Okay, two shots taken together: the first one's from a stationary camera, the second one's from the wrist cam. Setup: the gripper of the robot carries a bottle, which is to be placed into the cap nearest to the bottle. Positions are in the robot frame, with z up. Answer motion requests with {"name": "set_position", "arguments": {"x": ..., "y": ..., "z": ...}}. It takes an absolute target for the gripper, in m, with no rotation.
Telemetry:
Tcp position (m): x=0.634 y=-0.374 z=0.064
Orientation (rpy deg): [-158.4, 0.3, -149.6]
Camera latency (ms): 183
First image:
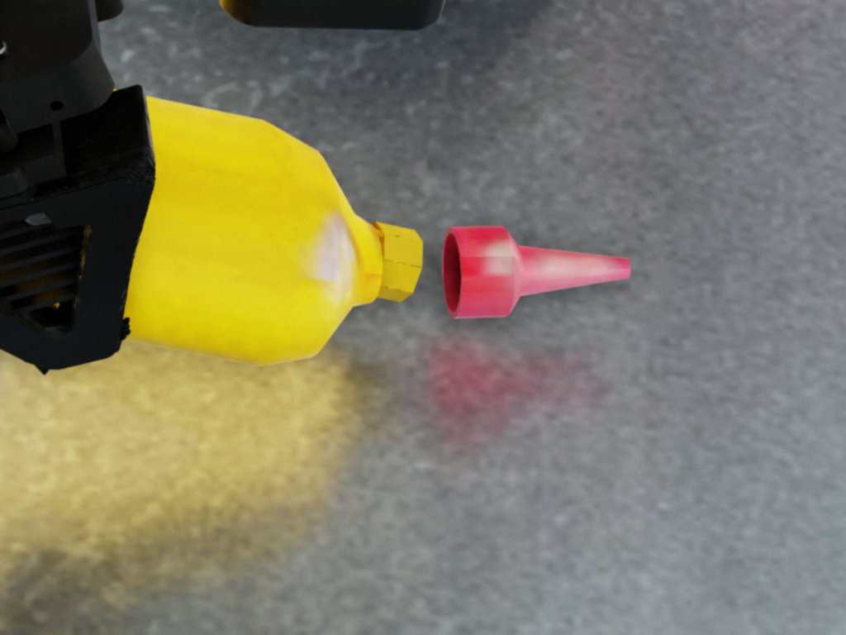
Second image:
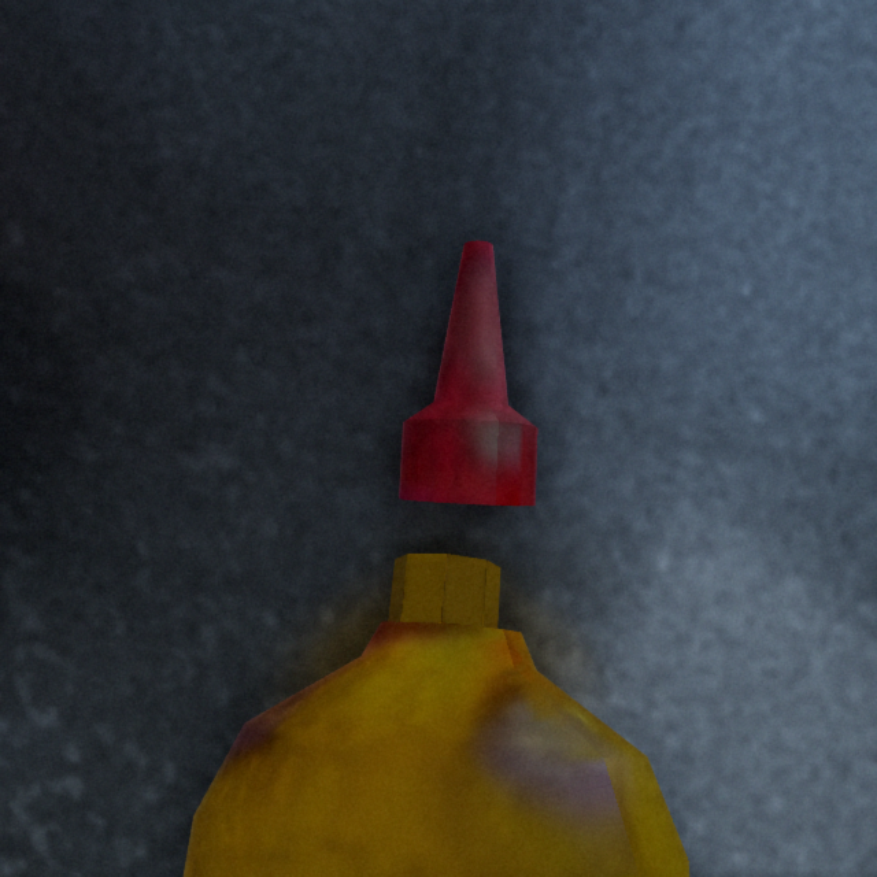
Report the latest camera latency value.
183 ms
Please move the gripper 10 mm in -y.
{"name": "set_position", "arguments": {"x": 0.634, "y": -0.384, "z": 0.064}}
